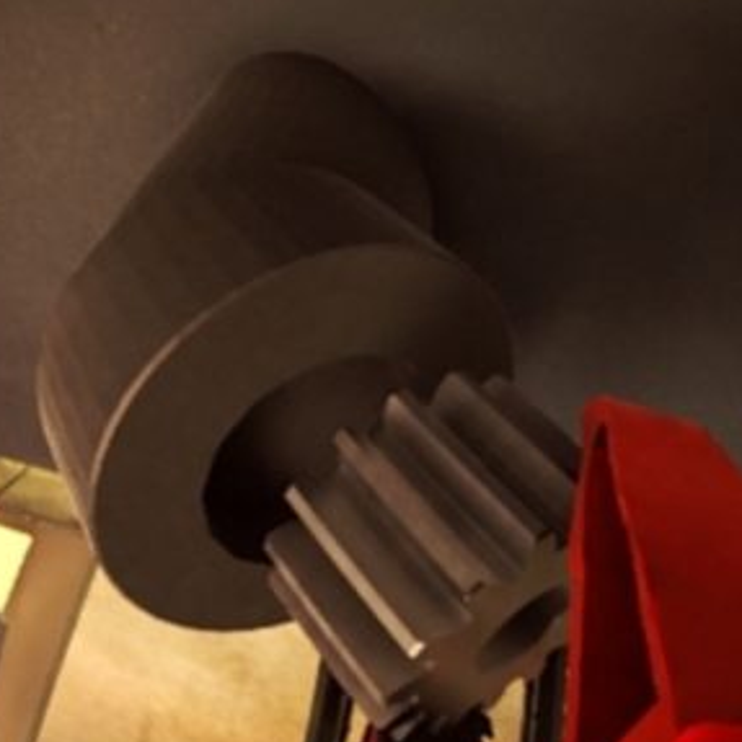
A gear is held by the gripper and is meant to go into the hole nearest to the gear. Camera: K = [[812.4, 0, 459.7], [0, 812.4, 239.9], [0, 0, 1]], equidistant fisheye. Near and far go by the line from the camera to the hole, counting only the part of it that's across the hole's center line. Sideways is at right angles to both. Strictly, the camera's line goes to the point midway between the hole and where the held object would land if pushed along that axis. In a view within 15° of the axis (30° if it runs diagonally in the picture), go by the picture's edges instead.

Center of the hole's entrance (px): (326, 468)
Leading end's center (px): (402, 497)
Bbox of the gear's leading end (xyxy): [263, 370, 521, 604]
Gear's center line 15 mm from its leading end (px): (472, 574)
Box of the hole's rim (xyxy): [203, 353, 435, 565]
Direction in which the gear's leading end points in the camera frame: [-0.61, -0.48, 0.63]
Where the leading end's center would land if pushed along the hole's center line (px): (324, 408)

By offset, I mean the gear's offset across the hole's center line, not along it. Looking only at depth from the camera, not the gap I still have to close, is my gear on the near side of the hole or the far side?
It's on the near side.

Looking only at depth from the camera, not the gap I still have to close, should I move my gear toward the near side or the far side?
Toward the far side.

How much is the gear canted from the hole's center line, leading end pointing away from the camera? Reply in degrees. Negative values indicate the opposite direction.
-4

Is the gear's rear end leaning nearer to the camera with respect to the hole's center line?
No
